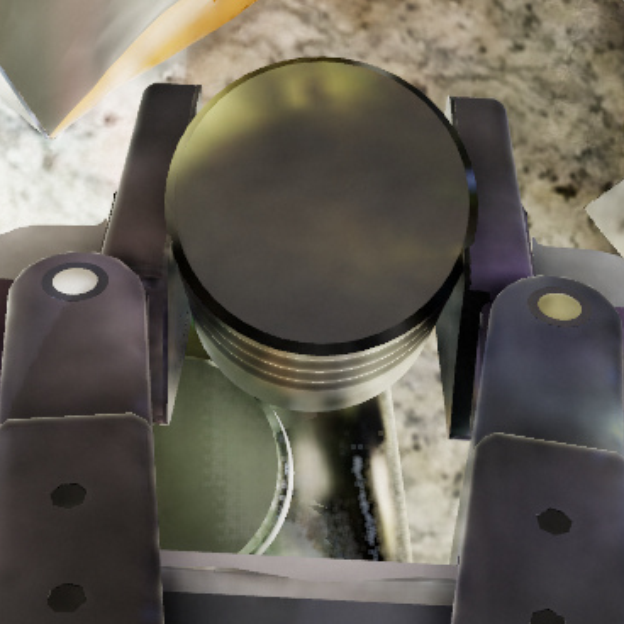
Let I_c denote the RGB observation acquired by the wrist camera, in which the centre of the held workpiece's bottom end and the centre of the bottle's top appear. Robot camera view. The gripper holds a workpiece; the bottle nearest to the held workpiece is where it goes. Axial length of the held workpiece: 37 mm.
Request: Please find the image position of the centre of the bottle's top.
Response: [168, 466]

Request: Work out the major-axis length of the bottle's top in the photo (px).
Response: 227

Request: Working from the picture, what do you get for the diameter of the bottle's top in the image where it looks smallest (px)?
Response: 218

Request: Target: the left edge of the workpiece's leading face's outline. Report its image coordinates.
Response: [189, 287]

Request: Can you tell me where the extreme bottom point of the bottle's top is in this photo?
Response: [165, 581]

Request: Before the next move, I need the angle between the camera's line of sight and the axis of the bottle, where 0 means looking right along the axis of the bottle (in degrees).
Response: 5

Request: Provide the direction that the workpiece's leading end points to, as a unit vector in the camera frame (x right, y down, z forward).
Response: [-0.03, 0.29, 0.96]

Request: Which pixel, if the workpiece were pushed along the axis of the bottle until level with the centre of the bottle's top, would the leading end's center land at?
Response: [312, 296]

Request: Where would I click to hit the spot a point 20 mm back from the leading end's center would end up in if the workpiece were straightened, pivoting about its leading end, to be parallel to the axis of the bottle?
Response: [319, 256]

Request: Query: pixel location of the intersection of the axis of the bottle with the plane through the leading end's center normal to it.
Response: [163, 463]

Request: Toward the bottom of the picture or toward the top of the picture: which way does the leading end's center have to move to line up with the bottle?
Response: down

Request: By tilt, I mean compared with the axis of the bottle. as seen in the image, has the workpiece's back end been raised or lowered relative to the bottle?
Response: it's been raised.

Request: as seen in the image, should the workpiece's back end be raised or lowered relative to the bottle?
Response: it should be lowered.

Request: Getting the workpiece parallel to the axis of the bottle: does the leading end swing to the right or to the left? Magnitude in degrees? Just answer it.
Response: 0°
